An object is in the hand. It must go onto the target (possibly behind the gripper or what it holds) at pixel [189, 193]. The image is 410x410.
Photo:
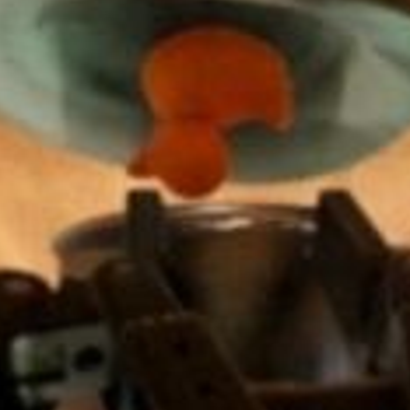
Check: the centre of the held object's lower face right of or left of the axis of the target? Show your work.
Leading end at (209, 246), target at (189, 193)
Gap along the axis ≈ 13.2 mm
Pushed straight on, it lands at (213, 206)
Its miss has a component of 25.0 px right
Scale that way ≈ 3.28 px/mm
Offset = 25.0 / 3.28 = 7.6 mm
Final answer: right
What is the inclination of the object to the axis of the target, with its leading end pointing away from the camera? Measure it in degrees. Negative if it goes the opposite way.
-5
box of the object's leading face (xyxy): [50, 199, 367, 277]
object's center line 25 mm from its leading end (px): (212, 327)
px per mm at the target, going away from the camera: 1.3
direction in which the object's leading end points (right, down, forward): [-0.01, -0.90, 0.43]
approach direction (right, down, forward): [0.11, -0.85, 0.51]
